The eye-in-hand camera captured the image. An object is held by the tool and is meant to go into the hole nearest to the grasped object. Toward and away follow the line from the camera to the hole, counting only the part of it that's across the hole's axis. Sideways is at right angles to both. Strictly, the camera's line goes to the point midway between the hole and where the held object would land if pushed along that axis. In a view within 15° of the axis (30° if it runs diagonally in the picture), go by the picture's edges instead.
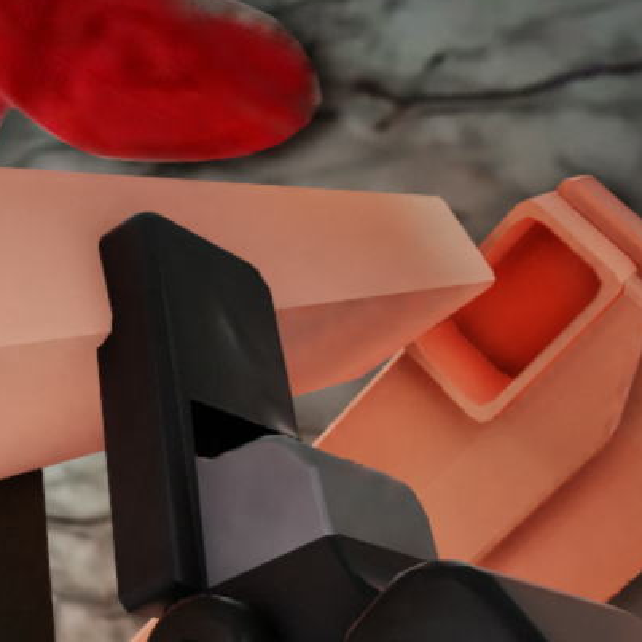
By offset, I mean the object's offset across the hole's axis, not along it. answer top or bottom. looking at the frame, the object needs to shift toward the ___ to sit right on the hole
bottom
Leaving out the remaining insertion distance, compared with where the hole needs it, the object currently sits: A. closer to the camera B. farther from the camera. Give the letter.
B
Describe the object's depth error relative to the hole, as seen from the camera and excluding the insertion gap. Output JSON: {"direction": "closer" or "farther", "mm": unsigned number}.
{"direction": "farther", "mm": 13}
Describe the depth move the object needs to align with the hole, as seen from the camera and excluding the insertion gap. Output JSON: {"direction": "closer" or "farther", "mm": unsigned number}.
{"direction": "closer", "mm": 13}
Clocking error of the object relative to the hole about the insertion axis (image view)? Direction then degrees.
CW 11 deg
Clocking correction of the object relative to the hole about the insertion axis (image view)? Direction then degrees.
CCW 11 deg
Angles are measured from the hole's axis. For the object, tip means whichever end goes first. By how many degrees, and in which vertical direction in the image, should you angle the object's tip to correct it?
6° up
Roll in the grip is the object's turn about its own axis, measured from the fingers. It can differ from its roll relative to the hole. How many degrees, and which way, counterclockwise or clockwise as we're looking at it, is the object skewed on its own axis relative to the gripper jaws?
6 degrees counterclockwise
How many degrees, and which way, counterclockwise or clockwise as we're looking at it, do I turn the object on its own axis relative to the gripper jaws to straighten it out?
6 degrees clockwise
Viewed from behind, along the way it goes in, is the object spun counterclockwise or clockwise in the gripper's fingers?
counterclockwise
